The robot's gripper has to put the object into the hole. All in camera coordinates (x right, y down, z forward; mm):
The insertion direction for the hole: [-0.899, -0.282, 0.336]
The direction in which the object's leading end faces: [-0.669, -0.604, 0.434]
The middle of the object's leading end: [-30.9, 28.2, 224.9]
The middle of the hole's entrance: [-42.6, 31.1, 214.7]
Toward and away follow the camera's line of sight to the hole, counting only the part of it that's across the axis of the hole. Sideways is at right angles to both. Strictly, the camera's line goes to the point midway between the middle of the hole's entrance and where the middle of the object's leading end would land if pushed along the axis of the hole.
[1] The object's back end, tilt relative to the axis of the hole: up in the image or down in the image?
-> down
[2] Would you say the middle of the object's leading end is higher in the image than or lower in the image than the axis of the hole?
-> higher
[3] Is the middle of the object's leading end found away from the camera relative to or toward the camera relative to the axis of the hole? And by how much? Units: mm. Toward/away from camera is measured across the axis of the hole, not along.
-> away, 11.6 mm
